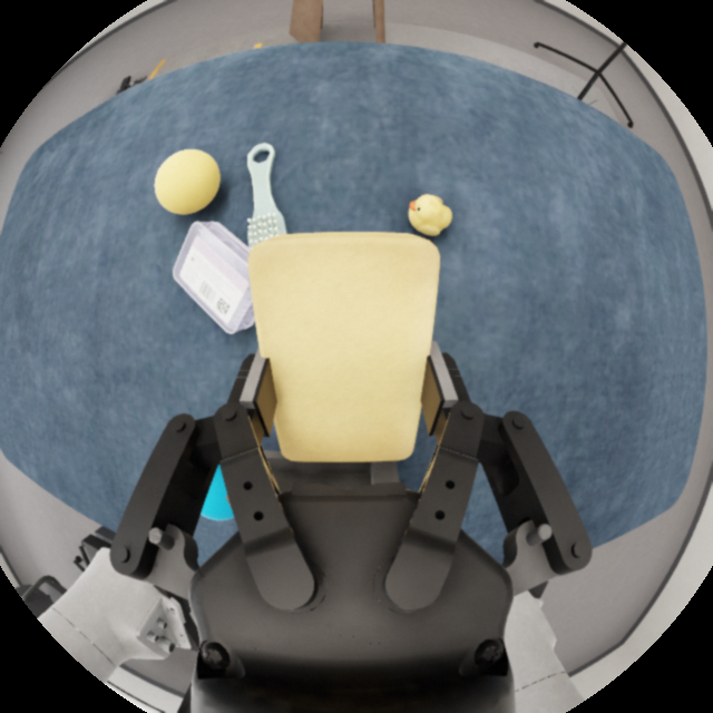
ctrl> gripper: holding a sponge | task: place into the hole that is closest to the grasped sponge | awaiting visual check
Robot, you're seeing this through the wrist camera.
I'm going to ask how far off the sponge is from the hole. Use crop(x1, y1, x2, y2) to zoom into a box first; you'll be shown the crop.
crop(100, 210, 530, 640)
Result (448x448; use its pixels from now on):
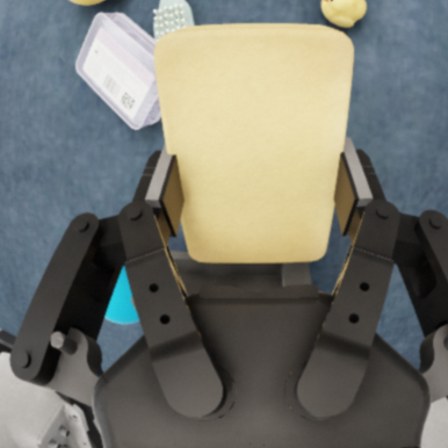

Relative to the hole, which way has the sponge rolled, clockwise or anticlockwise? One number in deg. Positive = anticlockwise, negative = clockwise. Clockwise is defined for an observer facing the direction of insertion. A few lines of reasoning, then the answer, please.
Across its leading end, its midline runs from (199, 244) to (315, 243)
Matched to the hole, that would run from (199, 244) to (315, 244)
So it's rolled about 1° anticlockwise
=> 1

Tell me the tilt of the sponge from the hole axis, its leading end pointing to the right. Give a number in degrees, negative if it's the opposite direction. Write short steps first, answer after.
Leading end at (257, 245)
50 mm back along its center line: (255, 167)
If it were straight, that would be at (255, 164)
The difference has a component of 0.3 px to the left
At about 2.22 px/mm, that's 0.3 / 2.22 = 0.1 mm
Its rear end leans asin(0.1 / 50) = 0° that way
=> 0

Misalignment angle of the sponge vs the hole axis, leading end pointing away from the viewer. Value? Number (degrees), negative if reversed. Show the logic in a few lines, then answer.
If it were straight, the sponge would be seen about 47° from end-on
It's seen about 43° from end-on
Its rear end leans 47 - 43 = 4° toward the viewer, so its leading end points away from the viewer
=> 4
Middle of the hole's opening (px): (224, 278)
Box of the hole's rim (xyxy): [162, 258, 285, 297]
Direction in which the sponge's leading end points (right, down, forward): [0.00, 0.88, 0.48]
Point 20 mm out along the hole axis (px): (221, 255)
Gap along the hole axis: 27.7 mm
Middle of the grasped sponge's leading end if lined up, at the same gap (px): (220, 245)
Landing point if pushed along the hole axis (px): (258, 278)
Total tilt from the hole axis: 3°
